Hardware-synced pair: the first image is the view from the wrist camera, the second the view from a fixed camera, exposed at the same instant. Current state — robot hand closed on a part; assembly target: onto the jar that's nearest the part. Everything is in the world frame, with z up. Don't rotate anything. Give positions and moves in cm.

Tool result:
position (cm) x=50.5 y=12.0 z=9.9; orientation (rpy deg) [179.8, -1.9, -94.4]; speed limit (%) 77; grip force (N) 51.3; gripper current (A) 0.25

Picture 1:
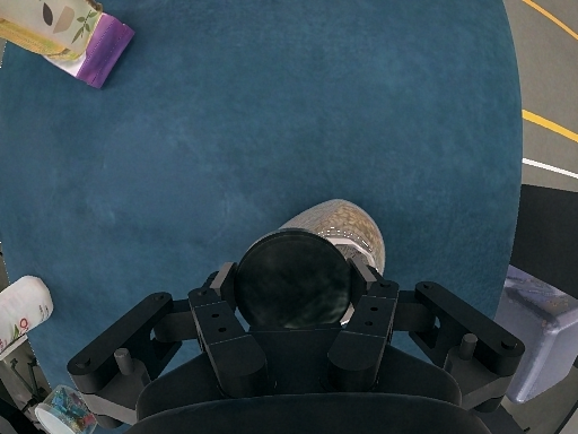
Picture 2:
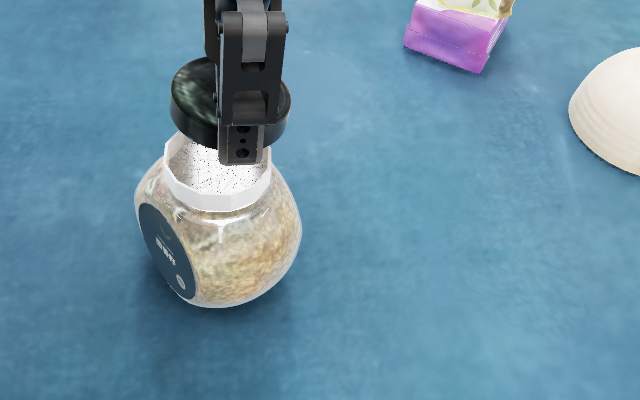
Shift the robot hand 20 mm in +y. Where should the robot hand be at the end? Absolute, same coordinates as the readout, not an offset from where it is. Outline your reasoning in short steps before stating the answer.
Now at x=50.5 y=12.0 z=9.9
Move by x=0.0 y=2.0 z=0.0
x: 50.5 + 0.0 = 50.5
y: 12.0 + 2.0 = 14.0
z: 9.9 + 0.0 = 9.9
Answer: x=50.5 y=14.0 z=9.9

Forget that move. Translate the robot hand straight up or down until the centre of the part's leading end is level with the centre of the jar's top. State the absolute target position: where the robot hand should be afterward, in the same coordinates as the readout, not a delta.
x=50.5 y=12.0 z=9.3
